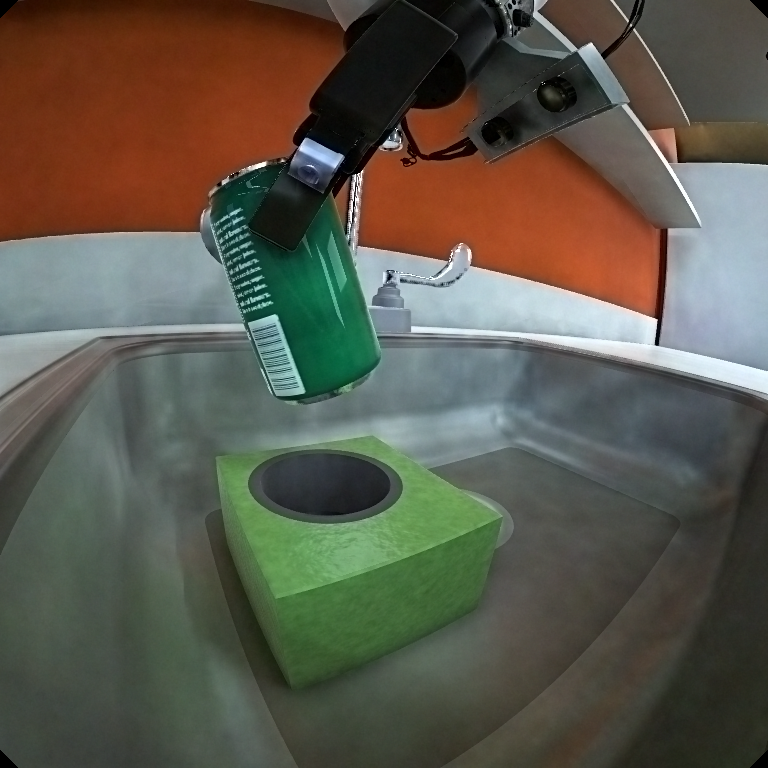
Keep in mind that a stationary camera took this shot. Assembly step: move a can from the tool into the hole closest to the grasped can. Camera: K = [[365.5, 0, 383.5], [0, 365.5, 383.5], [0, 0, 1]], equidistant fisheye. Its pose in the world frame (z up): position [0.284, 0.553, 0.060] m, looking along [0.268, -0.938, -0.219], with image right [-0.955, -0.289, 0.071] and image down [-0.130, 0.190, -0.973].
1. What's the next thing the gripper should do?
Swing the can's tail end 21° right and 5° farther from the camera, pivoting on its lower end. Move the can 20.1 mm closer to the camera. Then guide it straight in.
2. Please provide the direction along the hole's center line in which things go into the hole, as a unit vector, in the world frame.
[0.00, 0.00, -1.00]
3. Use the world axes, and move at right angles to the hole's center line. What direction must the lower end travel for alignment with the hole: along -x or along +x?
-x
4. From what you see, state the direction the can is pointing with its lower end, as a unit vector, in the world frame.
[-0.29, -0.23, -0.93]
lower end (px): [329, 382]
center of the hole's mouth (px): [325, 479]
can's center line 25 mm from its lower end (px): [312, 335]
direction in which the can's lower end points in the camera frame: [0.28, 0.90, 0.34]
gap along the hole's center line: 42.5 mm
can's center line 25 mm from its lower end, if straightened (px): [332, 331]
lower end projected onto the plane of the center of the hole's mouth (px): [327, 461]
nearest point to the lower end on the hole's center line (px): [327, 393]
